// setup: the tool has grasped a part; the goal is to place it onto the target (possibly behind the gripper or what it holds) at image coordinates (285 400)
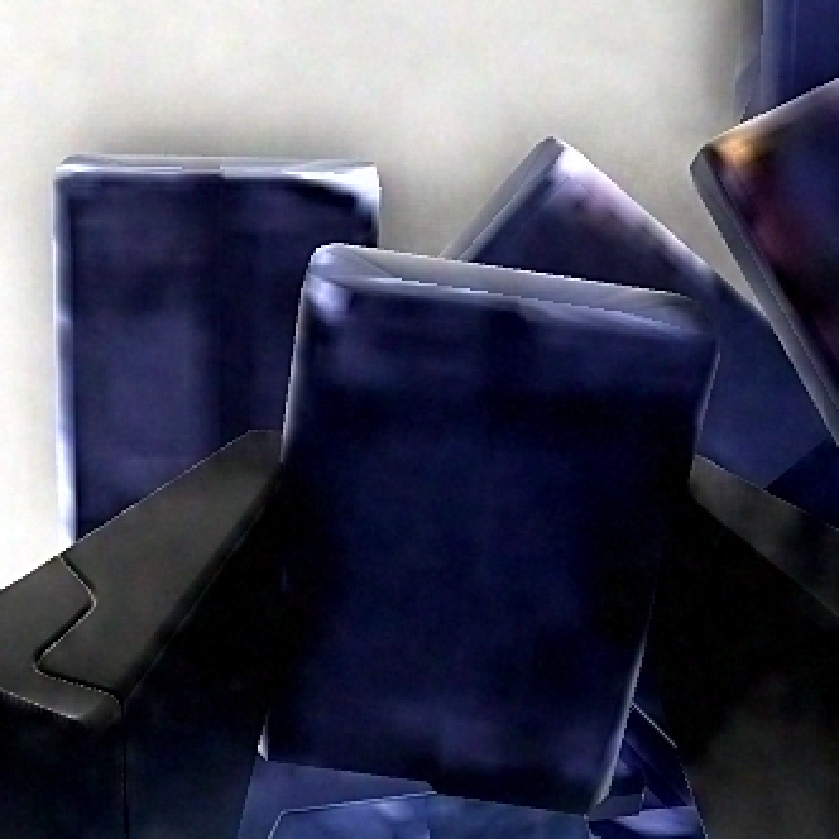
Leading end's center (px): (466, 493)
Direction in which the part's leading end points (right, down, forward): [0.07, -0.30, 0.95]
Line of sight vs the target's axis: 22°
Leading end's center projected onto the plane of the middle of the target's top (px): (447, 434)
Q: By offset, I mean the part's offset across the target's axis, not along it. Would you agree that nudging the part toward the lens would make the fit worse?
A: No
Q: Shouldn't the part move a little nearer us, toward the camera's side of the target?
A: Yes
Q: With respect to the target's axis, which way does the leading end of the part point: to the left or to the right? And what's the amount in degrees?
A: 7° right
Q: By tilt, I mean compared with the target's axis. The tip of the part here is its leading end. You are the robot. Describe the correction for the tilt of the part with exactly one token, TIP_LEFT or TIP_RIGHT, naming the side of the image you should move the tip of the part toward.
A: TIP_LEFT
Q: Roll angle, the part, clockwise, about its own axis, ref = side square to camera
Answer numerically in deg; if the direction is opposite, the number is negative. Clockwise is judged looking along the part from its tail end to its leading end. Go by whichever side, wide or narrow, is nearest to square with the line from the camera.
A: 12
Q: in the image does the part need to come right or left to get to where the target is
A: left
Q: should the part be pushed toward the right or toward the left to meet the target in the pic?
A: toward the left
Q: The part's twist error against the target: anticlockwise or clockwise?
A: The twist error is clockwise.
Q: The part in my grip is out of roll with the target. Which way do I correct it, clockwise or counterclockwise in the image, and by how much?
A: Counterclockwise, by 6°.
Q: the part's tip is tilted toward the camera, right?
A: yes
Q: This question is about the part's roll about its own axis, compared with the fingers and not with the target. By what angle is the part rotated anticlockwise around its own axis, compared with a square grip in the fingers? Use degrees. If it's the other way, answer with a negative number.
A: -6
